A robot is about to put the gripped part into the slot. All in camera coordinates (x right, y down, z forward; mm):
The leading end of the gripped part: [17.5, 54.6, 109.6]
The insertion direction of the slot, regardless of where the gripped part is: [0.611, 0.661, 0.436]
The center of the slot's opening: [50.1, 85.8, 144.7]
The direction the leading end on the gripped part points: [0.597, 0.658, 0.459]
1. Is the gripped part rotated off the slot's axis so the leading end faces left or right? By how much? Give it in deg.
Left, 1 degree
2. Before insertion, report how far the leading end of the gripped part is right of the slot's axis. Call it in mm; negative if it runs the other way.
+1.9
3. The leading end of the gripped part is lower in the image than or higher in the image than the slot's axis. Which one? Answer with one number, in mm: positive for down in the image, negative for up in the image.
+12.1
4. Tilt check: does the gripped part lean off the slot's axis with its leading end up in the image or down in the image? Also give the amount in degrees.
Up, 1 degree
